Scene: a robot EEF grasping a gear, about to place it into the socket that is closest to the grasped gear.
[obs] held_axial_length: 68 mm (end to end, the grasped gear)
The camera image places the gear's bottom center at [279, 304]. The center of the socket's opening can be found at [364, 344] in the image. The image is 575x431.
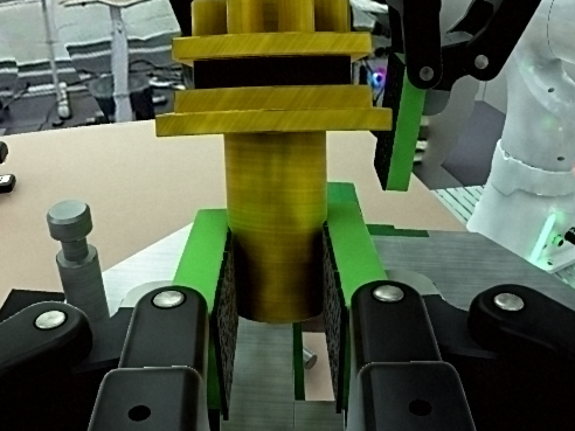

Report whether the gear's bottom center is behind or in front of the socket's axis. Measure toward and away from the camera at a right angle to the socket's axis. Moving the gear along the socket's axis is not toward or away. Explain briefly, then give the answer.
Bottom at [279, 304], socket at [364, 344]
Gap along the axis ≈ 13.3 mm
Pushed straight in, it lands at [277, 344]
Its miss has a component of 12.4 px toward the viewer
Scale that way ≈ 2.79 px/mm
Offset = 12.4 / 2.79 = 4.4 mm
Answer: In front
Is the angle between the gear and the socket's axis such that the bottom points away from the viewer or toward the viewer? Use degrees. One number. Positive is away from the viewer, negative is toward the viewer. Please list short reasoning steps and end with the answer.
If it were straight, the gear would be seen about 49° from end-on
It's seen about 67° from end-on
Its back end leans 67 - 49 = 18° away from the viewer, so its bottom points toward the viewer
Answer: -18
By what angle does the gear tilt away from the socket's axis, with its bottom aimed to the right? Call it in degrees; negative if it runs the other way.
+7
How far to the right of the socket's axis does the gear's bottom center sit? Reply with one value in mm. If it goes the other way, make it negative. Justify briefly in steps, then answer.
Bottom at [279, 304], socket at [364, 344]
Gap along the axis ≈ 13.3 mm
Pushed straight in, it lands at [277, 344]
Its miss has a component of 86.3 px to the left
Scale that way ≈ 3.97 px/mm
Offset = 86.3 / 3.97 = 21.7 mm
Answer: -21.7
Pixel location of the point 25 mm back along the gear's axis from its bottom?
[276, 199]
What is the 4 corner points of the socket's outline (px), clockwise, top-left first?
[291, 296], [418, 299], [448, 398], [294, 399]
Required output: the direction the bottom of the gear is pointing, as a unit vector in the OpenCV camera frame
[0.03, 0.96, 0.26]
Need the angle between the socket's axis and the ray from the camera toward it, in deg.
46°
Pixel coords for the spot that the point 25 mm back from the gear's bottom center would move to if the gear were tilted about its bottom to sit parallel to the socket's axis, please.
[285, 212]
